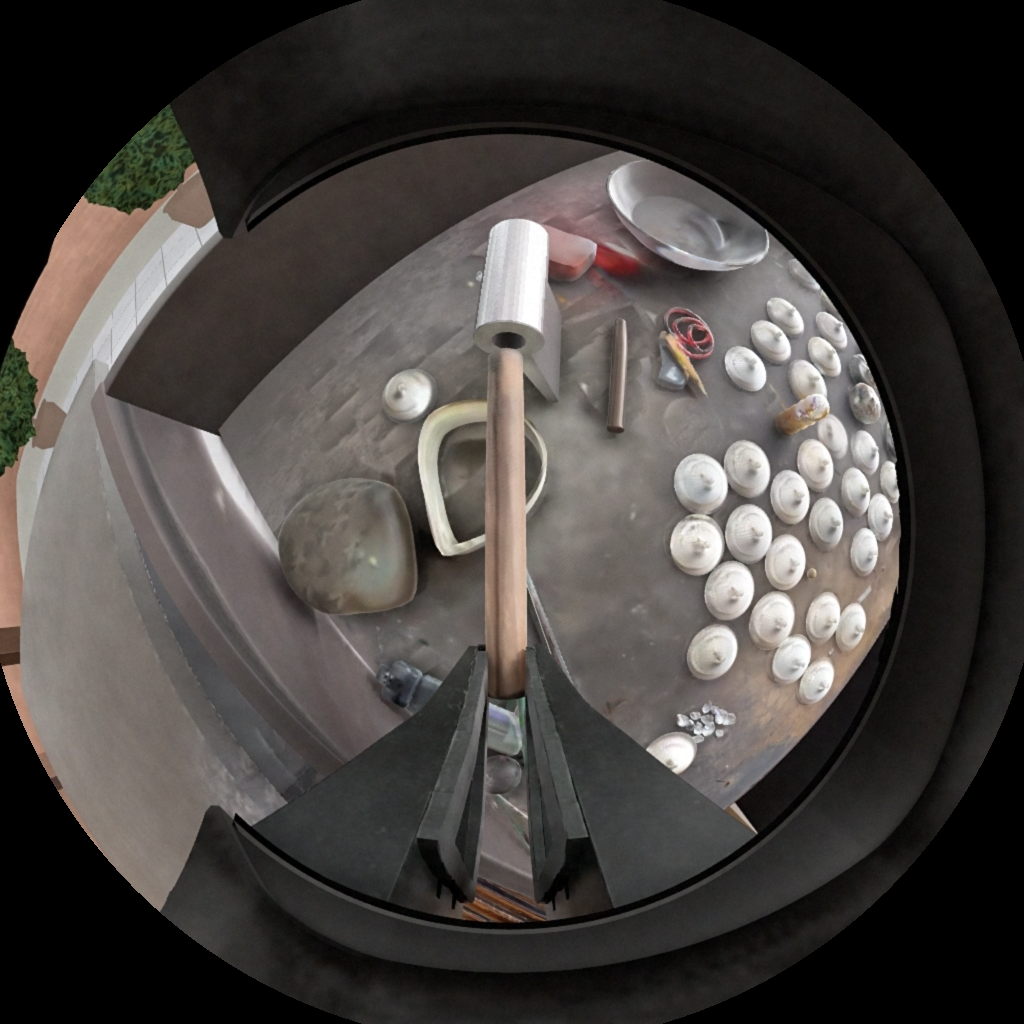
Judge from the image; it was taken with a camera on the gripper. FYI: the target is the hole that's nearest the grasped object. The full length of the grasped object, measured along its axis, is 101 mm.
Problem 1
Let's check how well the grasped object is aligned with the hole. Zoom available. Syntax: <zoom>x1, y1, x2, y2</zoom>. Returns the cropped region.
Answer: <zoom>350, 240, 590, 480</zoom>
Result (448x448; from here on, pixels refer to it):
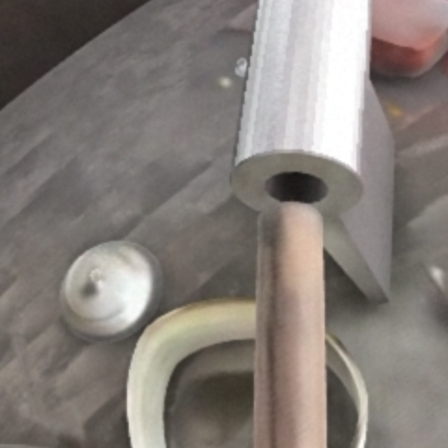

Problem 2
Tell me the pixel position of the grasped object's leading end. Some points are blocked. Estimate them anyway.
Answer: (289, 220)

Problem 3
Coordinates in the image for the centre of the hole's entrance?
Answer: (296, 188)

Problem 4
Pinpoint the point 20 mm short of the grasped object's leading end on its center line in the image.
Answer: (289, 320)

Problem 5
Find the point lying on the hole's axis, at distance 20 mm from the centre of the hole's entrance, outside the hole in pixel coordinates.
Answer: (287, 284)

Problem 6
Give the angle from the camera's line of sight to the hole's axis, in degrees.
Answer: 59 degrees

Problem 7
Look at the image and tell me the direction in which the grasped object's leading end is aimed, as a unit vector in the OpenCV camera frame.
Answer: [-0.01, -0.98, 0.21]

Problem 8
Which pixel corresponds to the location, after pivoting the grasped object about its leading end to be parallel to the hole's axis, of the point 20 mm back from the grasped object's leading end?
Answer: (280, 326)

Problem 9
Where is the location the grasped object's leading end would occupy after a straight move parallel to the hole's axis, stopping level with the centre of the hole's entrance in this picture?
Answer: (294, 172)

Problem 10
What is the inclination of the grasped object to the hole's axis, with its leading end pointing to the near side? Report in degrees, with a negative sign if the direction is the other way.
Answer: -8

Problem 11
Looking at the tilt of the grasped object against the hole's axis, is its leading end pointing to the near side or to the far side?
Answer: far side

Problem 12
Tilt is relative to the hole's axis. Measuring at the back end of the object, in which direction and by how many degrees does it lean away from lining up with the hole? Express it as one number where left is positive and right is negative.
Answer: -4°

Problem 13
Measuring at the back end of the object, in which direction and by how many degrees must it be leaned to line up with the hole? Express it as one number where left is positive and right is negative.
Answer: +4°

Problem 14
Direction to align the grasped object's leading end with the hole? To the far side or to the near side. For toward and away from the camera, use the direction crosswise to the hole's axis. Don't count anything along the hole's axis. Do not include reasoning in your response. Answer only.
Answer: far side
